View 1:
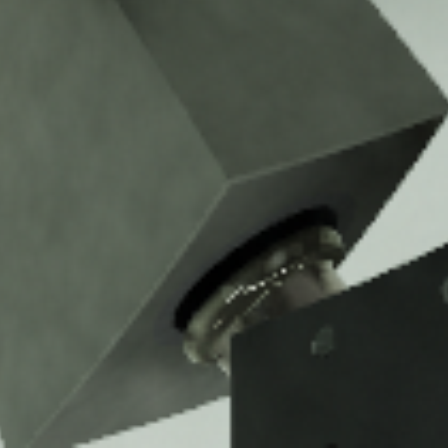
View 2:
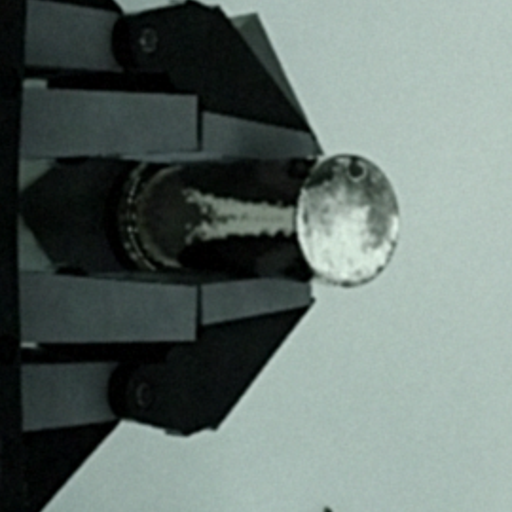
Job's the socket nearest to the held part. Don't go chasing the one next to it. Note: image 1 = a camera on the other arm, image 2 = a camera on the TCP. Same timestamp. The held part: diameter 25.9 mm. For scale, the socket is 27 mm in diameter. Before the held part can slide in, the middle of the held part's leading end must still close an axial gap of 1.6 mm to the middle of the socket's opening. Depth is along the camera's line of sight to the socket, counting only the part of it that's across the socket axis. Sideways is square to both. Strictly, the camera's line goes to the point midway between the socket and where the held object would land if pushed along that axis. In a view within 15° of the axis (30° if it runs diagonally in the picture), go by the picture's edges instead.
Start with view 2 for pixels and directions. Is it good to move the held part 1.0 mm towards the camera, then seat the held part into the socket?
No. Swing the held part's tail end 3° down in the image and 4° away from the camera, pivoting on its leading end. Then make that move, and slide it straight in.
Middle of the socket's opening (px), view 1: (257, 272)
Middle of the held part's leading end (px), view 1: (256, 285)
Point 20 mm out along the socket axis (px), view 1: (316, 381)
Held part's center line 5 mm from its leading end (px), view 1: (273, 311)
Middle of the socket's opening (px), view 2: (162, 216)
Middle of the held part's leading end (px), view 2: (169, 215)
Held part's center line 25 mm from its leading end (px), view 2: (225, 217)
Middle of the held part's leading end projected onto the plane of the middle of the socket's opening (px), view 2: (166, 215)
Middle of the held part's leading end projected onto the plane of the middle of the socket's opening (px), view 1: (251, 277)
